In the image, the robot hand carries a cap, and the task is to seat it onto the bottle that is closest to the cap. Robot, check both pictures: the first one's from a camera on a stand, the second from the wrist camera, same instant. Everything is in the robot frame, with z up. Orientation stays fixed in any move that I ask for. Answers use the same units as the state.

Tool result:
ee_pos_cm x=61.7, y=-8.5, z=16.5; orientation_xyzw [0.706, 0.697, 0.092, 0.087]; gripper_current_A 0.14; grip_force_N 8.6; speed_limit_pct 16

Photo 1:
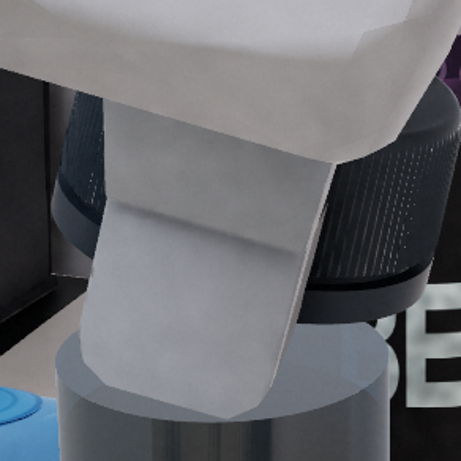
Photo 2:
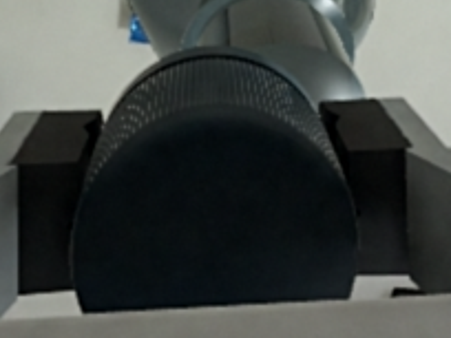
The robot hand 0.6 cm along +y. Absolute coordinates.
x=61.7, y=-7.9, z=16.5

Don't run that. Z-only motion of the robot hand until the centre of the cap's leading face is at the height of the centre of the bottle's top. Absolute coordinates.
x=61.7, y=-8.5, z=15.8
